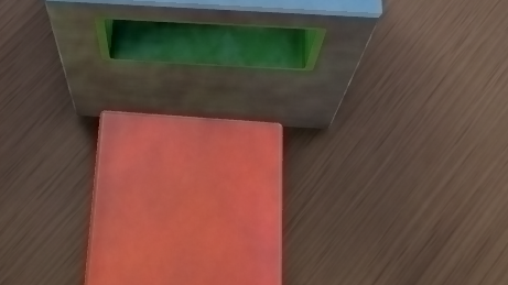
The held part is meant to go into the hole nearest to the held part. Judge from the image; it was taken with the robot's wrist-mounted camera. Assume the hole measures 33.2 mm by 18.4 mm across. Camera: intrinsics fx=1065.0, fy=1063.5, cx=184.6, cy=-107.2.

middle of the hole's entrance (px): [208, 45]
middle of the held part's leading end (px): [188, 128]
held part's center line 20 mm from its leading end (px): [182, 259]
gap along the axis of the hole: 13.1 mm
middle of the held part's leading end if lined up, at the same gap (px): [205, 123]
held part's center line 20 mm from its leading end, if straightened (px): [182, 259]
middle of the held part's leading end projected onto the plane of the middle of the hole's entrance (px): [192, 50]
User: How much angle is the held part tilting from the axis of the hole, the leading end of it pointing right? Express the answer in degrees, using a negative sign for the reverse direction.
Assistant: 0
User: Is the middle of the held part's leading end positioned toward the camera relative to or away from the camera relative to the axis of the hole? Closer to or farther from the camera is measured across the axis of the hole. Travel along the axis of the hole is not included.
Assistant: away
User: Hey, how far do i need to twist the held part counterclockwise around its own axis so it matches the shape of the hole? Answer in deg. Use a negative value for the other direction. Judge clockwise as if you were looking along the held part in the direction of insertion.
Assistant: 4
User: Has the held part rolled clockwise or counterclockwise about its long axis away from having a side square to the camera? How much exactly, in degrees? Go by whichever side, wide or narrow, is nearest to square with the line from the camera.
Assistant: clockwise, 4 degrees
